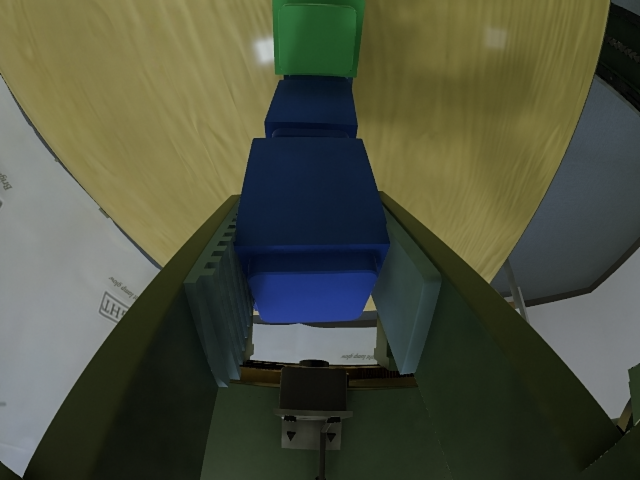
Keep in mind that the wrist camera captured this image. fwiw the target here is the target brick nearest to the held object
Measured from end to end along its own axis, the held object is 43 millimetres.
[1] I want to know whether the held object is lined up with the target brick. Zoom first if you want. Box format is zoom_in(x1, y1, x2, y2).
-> zoom_in(160, 90, 510, 440)
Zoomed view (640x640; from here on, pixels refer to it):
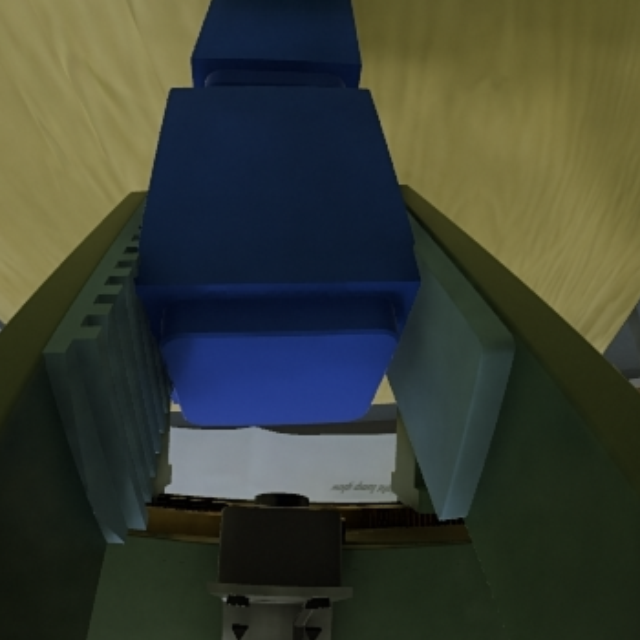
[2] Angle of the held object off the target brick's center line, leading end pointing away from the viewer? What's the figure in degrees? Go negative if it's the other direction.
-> +2
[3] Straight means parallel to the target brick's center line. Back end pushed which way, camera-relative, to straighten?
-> Away from the camera.
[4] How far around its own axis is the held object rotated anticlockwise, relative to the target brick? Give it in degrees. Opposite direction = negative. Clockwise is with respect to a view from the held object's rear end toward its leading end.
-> -1
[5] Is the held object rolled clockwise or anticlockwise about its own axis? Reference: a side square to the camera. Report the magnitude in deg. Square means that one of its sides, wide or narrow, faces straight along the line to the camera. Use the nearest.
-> 3° clockwise
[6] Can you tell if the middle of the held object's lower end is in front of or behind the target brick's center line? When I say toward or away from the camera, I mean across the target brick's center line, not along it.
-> In front
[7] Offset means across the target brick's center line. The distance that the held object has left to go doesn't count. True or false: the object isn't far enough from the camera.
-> True
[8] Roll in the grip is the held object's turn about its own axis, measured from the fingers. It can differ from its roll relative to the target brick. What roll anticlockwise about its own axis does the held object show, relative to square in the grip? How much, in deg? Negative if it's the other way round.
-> -1
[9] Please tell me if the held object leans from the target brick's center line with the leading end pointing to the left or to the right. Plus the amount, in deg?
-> 4° left
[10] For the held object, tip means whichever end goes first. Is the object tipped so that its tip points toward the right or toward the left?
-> Its tip points toward the left.
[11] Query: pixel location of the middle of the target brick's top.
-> (273, 140)
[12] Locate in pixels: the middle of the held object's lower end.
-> (268, 161)
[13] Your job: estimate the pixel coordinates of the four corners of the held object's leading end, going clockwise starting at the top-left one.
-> (169, 87), (370, 88), (345, 222), (187, 224)
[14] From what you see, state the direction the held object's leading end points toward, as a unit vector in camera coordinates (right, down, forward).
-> [-0.06, -0.79, 0.60]
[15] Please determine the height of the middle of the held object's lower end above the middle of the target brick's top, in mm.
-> 11
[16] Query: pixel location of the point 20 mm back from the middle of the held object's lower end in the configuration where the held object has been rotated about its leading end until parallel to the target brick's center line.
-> (261, 249)
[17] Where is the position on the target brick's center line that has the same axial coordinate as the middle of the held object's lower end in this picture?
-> (270, 177)
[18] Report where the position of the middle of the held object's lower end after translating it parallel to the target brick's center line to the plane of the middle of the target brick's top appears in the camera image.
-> (271, 125)
